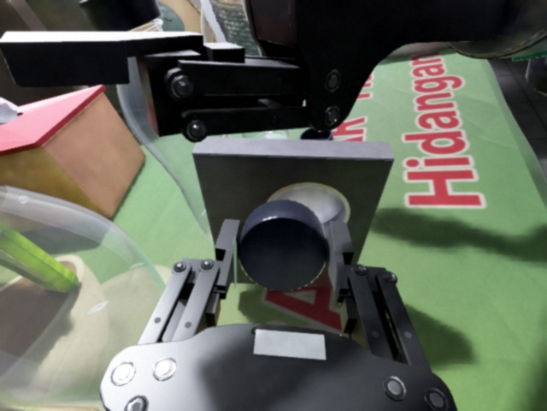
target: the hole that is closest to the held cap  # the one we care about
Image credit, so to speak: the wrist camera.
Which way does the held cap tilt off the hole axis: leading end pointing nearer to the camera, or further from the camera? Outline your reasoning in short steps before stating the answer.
Leading end at (282, 236)
10 mm back along its center line: (282, 247)
If it were straight, that would be at (282, 253)
The difference has a component of 4.8 px nearer to the camera
At about 1.27 px/mm, that's 4.8 / 1.27 = 3.8 mm
Its back end leans asin(3.8 / 10) = 22° that way, so its leading end points further from the camera
Answer: further
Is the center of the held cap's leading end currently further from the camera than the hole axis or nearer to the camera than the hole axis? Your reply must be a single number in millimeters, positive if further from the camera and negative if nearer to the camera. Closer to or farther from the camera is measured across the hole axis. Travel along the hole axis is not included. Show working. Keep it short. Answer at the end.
Leading end at (282, 236), hole at (306, 215)
Gap along the axis ≈ 26.0 mm
Pushed straight in, it lands at (284, 200)
Its miss has a component of 14.8 px nearer to the camera
Scale that way ≈ 1.22 px/mm
Offset = 14.8 / 1.22 = 12.1 mm
Answer: -12.1
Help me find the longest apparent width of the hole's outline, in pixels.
78
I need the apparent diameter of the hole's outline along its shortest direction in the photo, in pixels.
53
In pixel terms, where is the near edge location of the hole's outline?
(307, 185)
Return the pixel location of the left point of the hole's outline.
(267, 214)
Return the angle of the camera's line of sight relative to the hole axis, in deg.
47
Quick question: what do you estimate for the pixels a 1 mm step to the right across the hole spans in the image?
1.7
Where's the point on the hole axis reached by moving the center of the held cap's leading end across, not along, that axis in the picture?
(307, 251)
